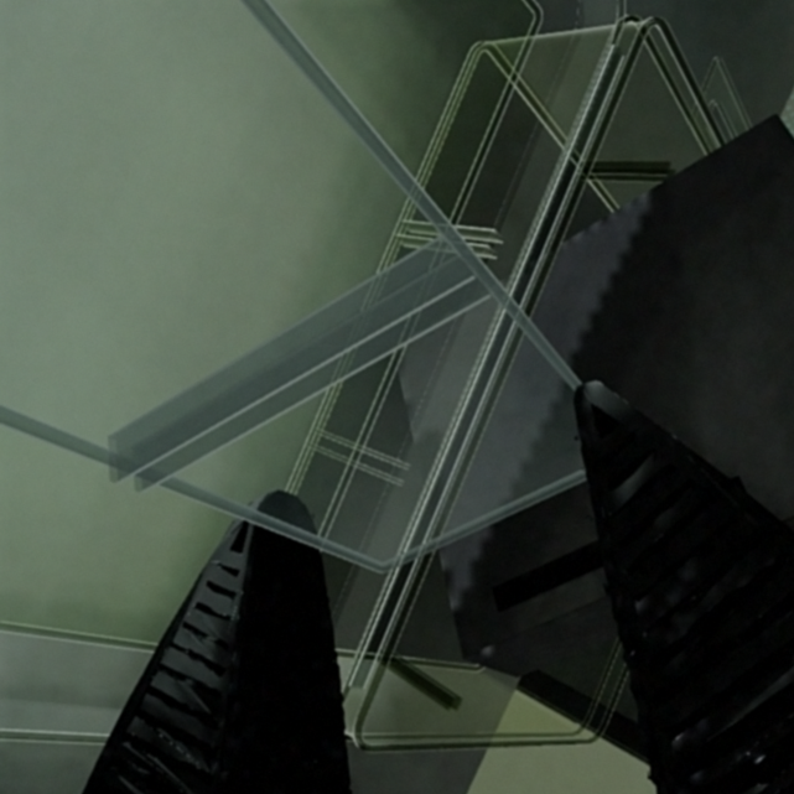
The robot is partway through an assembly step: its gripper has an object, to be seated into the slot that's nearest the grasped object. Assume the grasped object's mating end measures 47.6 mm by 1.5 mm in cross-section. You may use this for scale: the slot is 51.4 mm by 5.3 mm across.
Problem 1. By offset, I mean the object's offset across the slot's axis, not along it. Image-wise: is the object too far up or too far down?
Too far down
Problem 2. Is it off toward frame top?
No
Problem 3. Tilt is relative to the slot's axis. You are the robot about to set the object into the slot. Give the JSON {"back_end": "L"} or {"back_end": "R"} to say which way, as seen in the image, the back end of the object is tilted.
{"back_end": "R"}
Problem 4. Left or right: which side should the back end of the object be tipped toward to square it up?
Left
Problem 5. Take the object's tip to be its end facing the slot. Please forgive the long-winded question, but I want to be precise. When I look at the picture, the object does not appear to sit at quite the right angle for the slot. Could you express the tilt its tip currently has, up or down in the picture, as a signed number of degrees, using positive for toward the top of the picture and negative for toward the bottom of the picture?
+3.0°
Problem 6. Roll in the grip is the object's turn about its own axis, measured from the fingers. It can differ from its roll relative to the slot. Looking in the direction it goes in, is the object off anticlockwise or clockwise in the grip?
anticlockwise
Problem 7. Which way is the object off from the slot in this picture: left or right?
left
